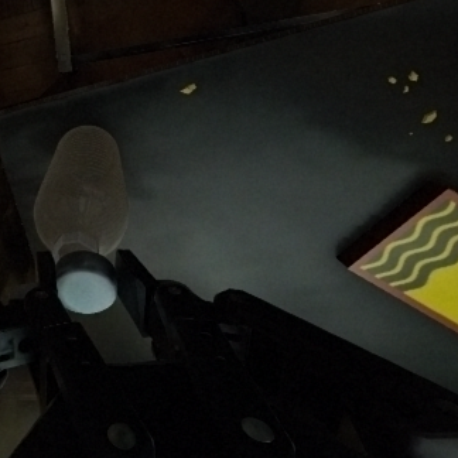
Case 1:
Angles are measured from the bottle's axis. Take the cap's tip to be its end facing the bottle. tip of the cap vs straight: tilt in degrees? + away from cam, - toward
-9°
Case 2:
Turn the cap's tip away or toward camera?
away
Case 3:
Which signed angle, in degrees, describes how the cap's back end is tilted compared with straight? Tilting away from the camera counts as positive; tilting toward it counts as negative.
+9°
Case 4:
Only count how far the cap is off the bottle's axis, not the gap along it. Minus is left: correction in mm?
-5.4 mm
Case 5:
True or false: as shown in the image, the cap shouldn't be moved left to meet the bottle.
False
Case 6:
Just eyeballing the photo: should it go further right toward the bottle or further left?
It should go further left.
